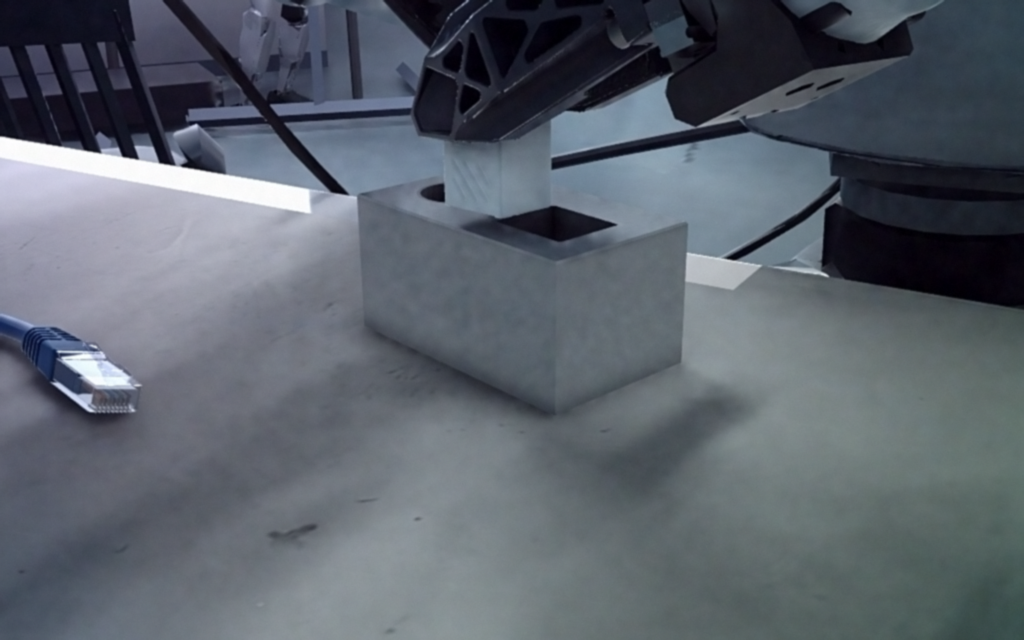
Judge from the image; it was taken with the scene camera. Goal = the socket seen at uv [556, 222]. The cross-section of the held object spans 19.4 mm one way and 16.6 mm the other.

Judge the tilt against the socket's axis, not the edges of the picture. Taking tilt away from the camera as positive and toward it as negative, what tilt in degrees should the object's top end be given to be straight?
-4°

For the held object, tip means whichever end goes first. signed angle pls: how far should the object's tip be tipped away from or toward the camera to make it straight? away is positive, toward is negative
+4°

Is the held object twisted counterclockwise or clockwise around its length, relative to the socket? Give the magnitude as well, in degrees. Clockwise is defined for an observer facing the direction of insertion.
counterclockwise, 2 degrees

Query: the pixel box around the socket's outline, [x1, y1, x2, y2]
[494, 205, 619, 242]

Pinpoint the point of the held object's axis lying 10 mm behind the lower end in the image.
(497, 164)

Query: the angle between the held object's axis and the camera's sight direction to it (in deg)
77 degrees

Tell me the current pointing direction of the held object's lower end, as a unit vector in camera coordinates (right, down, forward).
[0.02, 0.95, 0.31]

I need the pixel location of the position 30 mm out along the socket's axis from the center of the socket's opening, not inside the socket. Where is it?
(557, 95)

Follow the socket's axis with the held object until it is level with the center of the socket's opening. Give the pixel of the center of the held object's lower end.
(498, 224)

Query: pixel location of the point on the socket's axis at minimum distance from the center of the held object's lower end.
(556, 205)
